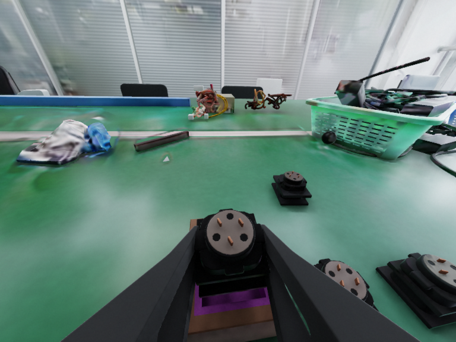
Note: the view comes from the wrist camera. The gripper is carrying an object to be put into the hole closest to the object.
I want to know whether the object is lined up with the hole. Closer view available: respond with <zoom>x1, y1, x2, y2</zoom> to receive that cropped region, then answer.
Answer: <zoom>140, 132, 350, 342</zoom>
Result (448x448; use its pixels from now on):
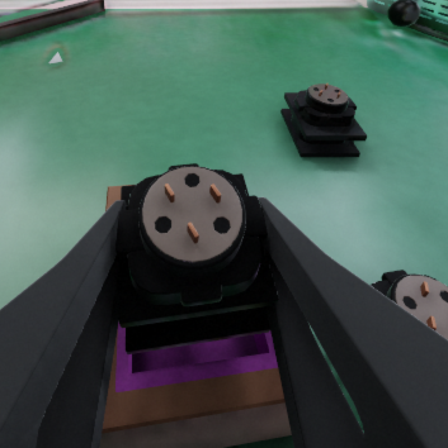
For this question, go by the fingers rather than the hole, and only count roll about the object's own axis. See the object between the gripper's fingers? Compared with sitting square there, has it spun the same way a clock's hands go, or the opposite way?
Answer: It has spun the opposite way to a clock's hands, by 6.4°.
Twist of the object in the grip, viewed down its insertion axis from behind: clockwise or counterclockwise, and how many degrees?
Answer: Counterclockwise 6.4°
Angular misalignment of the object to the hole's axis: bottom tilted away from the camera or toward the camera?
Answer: away
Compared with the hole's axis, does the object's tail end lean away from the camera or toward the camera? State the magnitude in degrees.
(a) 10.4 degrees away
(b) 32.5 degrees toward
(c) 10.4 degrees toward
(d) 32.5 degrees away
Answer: c
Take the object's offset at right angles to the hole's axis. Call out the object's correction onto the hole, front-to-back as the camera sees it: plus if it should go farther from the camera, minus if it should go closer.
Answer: +1.8 mm
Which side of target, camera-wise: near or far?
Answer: Near.
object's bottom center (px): [189, 261]
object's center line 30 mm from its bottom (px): [191, 219]
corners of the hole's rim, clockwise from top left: [130, 232], [233, 222], [269, 352], [128, 373]
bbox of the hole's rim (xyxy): [128, 222, 269, 373]
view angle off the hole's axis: 27.4 degrees
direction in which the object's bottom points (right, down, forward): [-0.02, 0.74, 0.67]
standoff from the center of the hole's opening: 17.4 mm
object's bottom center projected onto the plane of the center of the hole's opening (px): [188, 289]
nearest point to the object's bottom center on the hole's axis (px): [192, 256]
